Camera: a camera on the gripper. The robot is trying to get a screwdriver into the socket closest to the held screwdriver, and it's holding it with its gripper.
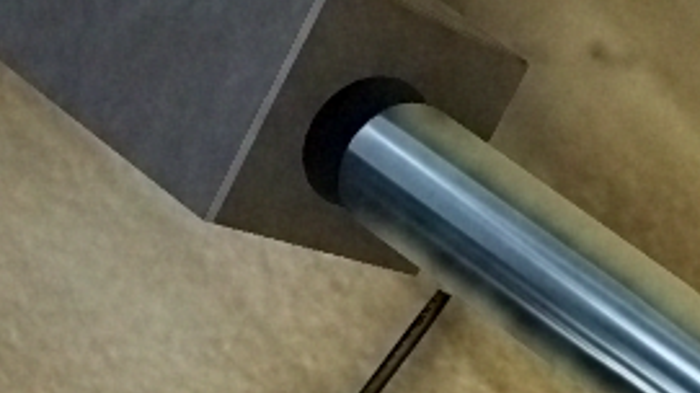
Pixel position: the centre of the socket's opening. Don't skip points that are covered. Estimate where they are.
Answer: x=369, y=143
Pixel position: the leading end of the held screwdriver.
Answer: x=397, y=164
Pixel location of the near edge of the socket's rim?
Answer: x=321, y=107
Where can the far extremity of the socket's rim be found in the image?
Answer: x=414, y=176
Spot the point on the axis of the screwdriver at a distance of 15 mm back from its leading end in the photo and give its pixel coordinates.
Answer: x=533, y=262
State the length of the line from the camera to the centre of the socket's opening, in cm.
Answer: 14.7 cm
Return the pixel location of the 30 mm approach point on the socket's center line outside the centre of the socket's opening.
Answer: x=638, y=344
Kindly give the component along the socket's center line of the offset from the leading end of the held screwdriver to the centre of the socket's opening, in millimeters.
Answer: 5.3
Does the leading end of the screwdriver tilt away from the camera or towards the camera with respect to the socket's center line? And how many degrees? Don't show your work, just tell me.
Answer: 1 degree away
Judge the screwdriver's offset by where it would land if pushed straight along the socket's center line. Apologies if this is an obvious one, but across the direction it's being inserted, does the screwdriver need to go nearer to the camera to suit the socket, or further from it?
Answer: further
